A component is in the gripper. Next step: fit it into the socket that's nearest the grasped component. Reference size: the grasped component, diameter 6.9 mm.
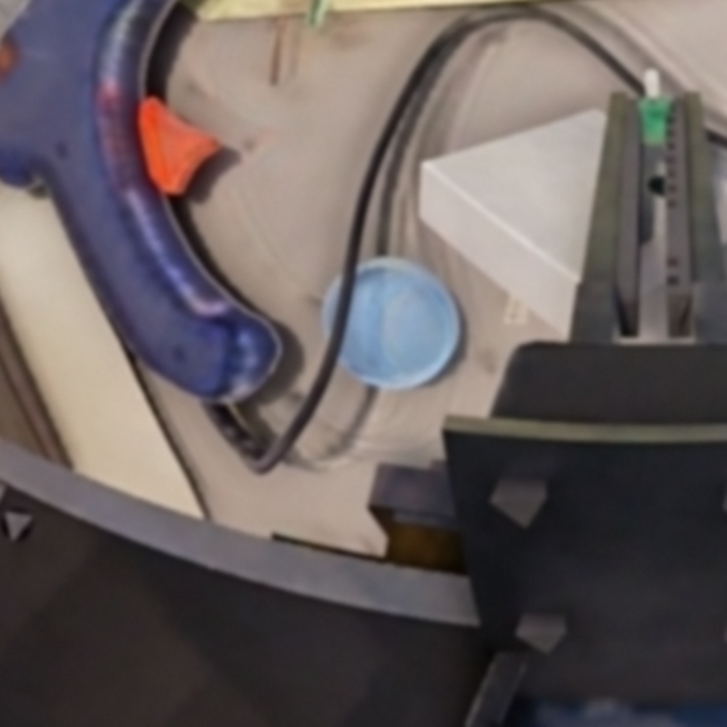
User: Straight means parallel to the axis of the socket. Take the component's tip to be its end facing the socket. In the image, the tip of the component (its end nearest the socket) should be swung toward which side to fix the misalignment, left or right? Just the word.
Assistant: left
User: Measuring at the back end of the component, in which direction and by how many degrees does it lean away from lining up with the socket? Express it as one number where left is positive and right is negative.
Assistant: +11°
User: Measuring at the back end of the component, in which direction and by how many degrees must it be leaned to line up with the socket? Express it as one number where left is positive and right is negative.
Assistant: -11°
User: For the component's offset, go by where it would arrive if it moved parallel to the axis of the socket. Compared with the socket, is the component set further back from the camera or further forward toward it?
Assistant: Further back
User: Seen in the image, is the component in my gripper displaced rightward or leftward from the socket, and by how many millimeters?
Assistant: Leftward, 5.2 mm
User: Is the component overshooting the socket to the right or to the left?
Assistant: left
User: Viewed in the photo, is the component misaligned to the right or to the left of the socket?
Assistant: Left
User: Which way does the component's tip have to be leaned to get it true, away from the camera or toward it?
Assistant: Toward
